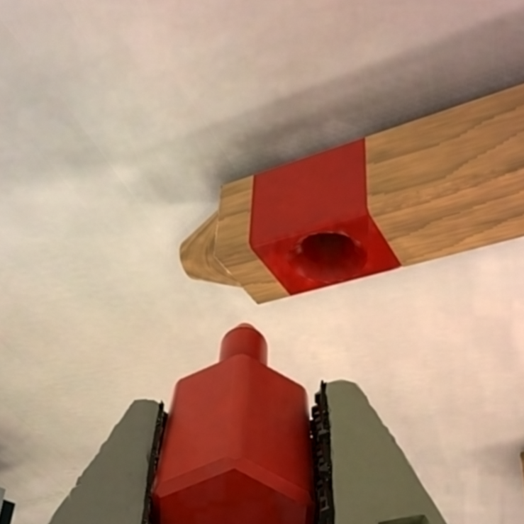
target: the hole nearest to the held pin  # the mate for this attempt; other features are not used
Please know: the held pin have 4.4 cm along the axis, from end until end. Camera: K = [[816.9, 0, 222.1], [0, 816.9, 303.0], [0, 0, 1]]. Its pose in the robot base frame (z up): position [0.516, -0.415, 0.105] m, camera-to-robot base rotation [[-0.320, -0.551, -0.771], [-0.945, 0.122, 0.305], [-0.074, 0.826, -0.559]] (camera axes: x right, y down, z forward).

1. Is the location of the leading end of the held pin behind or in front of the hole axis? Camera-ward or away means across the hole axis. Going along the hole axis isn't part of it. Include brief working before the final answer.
Leading end at (245, 331), hole at (327, 257)
Gap along the axis ≈ 13.7 mm
Pushed straight in, it lands at (250, 260)
Its miss has a component of 4.6 px away from the viewer
Scale that way ≈ 3.78 px/mm
Offset = 4.6 / 3.78 = 1.2 mm
Answer: Behind
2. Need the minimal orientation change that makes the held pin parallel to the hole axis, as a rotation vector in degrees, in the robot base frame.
[-10, -27, 0]
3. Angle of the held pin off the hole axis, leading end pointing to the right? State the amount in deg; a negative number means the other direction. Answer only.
-2
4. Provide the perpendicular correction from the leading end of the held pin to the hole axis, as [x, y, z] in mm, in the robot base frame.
[-2.3, -12.2, 0.0]
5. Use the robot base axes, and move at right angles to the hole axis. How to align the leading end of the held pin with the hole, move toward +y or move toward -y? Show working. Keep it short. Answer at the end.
Move to the right ≈ 12.4 mm, along [-0.28, -0.96, 0.00]
Move away from the viewer ≈ -1.2 mm, along [-0.96, 0.28, 0.00]
y: 12.4 × -0.96 + -1.2 × 0.28 = -12.2 mm
Answer: -y
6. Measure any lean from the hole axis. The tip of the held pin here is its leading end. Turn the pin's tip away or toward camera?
toward
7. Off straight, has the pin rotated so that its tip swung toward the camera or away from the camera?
Away from the camera
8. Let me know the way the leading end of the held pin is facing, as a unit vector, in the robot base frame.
[-0.45, 0.16, -0.88]
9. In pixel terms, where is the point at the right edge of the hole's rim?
(364, 259)
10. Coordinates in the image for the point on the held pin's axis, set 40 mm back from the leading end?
(233, 508)
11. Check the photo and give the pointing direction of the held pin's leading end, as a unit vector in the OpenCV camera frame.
[0.06, -0.45, 0.89]
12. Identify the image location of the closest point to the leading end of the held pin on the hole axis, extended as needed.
(327, 330)
